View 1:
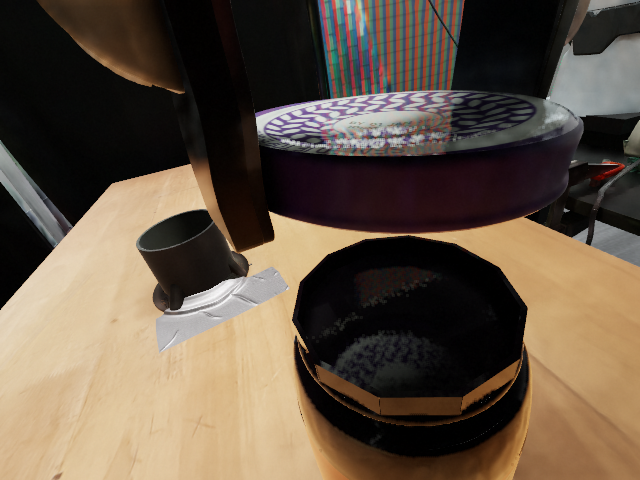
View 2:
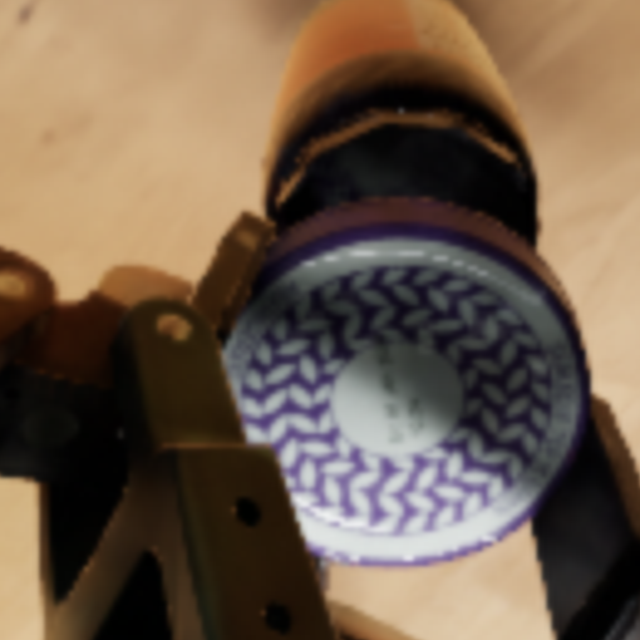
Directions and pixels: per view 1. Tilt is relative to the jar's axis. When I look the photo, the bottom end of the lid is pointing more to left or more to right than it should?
left
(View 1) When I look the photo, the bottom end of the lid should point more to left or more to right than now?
right
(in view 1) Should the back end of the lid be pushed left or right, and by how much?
Left, 6°
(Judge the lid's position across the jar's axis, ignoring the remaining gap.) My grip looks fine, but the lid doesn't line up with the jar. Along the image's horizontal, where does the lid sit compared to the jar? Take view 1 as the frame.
To the left of it.
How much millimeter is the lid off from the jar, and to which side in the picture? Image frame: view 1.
2.2 mm to the left
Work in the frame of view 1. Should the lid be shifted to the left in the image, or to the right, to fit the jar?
It should be shifted to the right.
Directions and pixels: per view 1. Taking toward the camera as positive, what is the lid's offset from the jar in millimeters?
-5.1 mm
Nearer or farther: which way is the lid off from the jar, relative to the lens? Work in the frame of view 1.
Farther
